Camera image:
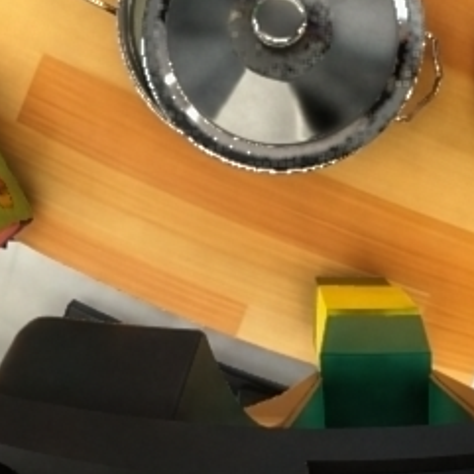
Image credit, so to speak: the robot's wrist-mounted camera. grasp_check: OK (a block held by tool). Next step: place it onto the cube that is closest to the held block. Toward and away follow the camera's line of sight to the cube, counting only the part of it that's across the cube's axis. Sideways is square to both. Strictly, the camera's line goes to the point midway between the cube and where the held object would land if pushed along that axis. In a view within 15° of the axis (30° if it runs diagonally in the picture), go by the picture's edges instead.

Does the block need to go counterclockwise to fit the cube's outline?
No
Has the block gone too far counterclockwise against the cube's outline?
Yes
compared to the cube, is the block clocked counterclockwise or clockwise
counterclockwise
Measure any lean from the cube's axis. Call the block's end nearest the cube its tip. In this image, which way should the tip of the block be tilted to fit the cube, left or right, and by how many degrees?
Left, 9 degrees
